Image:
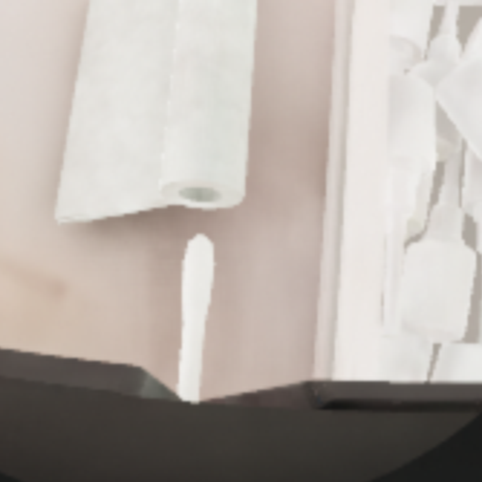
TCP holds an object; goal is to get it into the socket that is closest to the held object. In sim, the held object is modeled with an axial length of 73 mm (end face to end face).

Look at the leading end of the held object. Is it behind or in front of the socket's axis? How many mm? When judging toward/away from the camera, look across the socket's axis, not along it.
In front, 5 mm
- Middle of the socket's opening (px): [201, 194]
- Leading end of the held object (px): [201, 236]
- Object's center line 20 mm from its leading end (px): [190, 372]
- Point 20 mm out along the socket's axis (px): [190, 323]
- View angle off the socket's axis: 70.6°
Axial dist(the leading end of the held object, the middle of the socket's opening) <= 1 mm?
No
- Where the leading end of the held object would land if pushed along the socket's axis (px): [205, 184]
